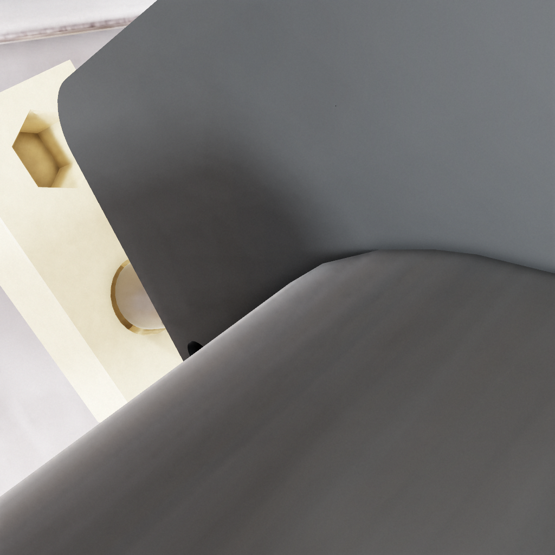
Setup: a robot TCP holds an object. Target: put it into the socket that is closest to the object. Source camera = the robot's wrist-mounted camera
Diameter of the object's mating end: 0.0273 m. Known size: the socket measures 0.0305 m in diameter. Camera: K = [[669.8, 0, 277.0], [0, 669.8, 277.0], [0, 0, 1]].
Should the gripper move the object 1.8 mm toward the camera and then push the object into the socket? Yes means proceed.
No. That move goes the wrong way. Tilt the object's tail end 3° down in the image, pivoting on its leading end. Shift the object 1.8 mm away from the camera. Then guide it straight in.
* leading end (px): (145, 294)
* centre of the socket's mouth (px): (146, 294)
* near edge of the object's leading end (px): (113, 298)
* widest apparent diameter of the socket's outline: 81 px
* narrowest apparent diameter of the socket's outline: 69 px
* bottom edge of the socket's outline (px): (152, 335)
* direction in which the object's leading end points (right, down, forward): [-0.67, 0.14, 0.73]
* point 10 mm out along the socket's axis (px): (162, 292)
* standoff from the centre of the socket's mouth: 1.5 mm
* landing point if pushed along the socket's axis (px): (142, 294)
